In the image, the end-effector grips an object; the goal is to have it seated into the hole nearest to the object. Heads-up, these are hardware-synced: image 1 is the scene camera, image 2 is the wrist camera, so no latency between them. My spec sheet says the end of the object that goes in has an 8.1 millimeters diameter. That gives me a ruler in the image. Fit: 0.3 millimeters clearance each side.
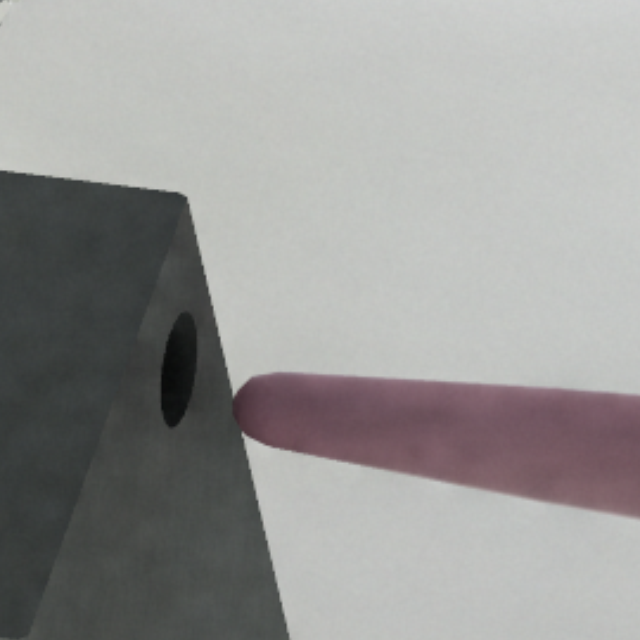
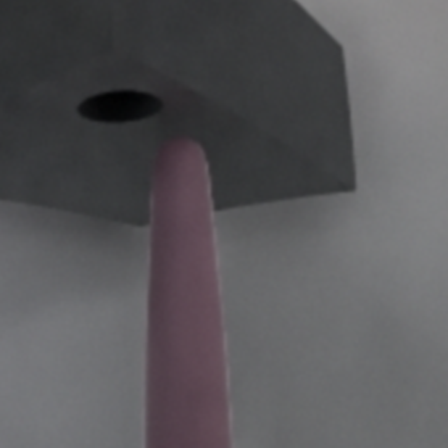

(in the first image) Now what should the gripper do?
Move the object 2 mm toward the top of the picture and 7 mm toward the viewer. Then guide it straight in.
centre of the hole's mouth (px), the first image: (179, 369)
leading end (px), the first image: (237, 404)
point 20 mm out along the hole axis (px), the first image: (437, 403)
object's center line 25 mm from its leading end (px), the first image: (557, 446)
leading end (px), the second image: (179, 140)
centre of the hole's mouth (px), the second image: (120, 107)
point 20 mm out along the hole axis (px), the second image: (128, 284)
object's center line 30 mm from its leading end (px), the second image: (187, 404)
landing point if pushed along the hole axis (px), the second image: (178, 118)
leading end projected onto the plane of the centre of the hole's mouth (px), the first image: (201, 399)
